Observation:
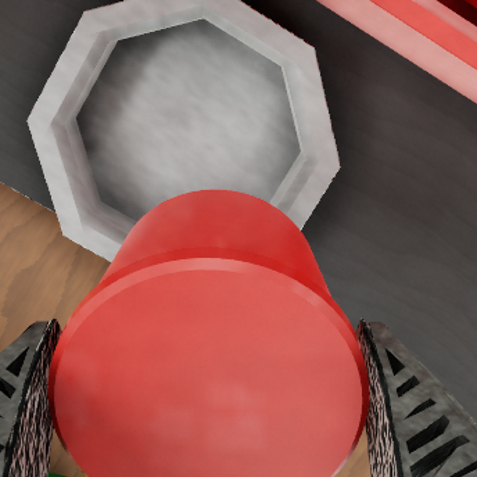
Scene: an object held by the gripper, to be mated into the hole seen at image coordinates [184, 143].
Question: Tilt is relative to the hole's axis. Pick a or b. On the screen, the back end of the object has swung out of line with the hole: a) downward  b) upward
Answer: a
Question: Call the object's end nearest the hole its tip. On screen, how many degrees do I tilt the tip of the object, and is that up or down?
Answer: 10.2°, down
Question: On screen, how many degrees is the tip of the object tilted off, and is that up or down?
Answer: 10.2°, up
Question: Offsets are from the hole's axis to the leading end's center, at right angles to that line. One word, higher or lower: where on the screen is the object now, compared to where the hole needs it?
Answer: lower
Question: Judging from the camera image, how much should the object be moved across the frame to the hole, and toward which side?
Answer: 6 mm toward the left
